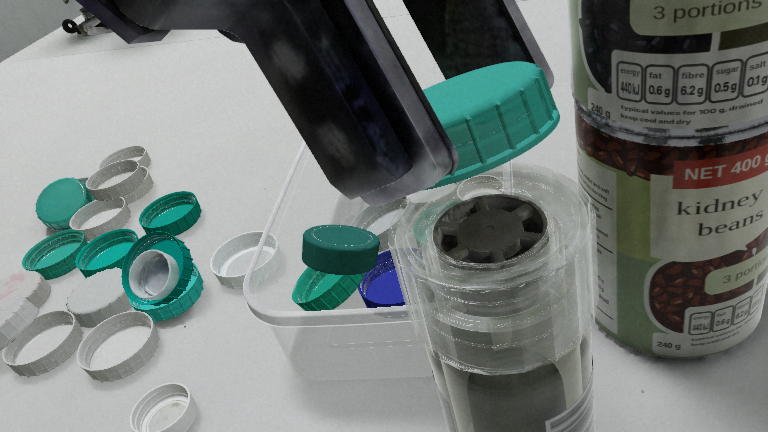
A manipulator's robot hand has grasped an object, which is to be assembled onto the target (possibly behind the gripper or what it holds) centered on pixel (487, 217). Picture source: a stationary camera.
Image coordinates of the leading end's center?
(464, 147)
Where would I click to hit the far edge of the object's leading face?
(465, 121)
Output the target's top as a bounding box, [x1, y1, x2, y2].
[387, 160, 595, 290]
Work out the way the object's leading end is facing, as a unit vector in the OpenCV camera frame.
[0.38, 0.86, 0.33]
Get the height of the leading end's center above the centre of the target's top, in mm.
19 mm
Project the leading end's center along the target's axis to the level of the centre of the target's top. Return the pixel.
(476, 217)
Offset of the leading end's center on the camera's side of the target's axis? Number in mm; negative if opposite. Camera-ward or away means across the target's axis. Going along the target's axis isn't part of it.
-1
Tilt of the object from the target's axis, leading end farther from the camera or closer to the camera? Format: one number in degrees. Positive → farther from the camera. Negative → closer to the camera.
-14
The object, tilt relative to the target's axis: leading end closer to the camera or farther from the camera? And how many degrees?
closer, 14 degrees
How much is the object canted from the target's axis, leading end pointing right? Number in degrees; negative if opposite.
+11
